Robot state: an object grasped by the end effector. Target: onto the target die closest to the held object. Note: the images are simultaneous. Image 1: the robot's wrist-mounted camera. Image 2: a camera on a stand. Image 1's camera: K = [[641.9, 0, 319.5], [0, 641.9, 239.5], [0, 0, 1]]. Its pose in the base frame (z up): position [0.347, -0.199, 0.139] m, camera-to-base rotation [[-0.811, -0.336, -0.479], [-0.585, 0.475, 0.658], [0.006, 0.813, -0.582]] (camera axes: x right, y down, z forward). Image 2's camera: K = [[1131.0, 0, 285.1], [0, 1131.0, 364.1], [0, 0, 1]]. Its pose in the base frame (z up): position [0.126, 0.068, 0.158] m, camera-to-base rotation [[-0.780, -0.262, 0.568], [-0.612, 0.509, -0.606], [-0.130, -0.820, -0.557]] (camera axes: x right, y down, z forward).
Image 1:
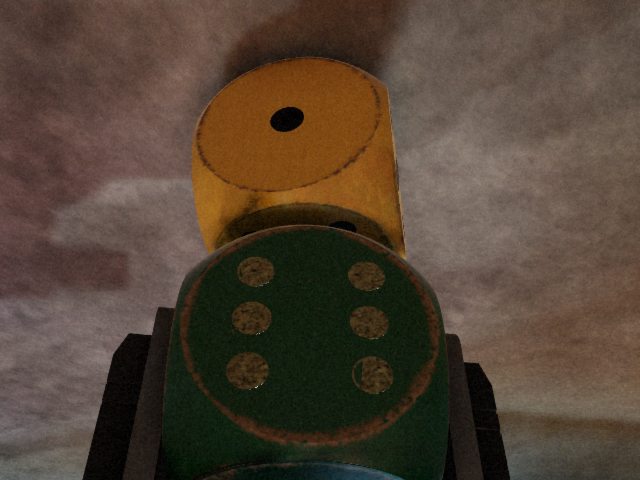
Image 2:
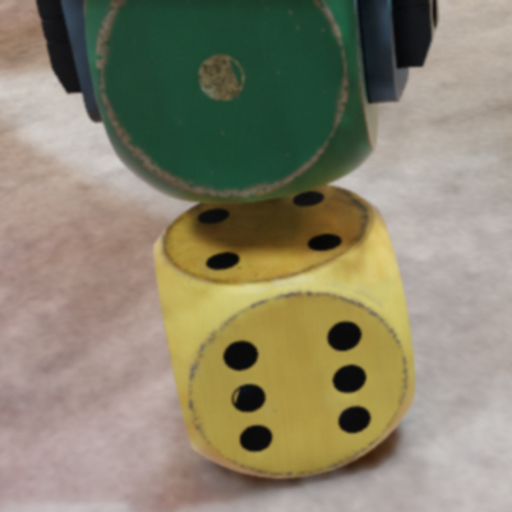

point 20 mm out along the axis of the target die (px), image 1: [306, 331]
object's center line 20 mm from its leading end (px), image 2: [245, 67]

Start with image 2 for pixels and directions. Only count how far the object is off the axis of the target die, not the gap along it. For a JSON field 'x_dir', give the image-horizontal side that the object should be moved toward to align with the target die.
left
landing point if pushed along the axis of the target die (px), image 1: [306, 246]
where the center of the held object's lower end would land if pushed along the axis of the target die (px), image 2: [268, 216]

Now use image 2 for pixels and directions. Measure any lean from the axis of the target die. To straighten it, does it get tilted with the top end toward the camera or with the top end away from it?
Top toward
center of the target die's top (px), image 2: [267, 228]
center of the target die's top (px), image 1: [306, 259]
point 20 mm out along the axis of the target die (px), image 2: [253, 140]

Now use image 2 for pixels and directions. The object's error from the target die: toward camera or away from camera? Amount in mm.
Away from camera, 5.6 mm.

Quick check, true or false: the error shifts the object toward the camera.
False
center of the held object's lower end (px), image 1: [305, 290]
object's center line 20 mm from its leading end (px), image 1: [304, 366]
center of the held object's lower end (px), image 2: [260, 163]
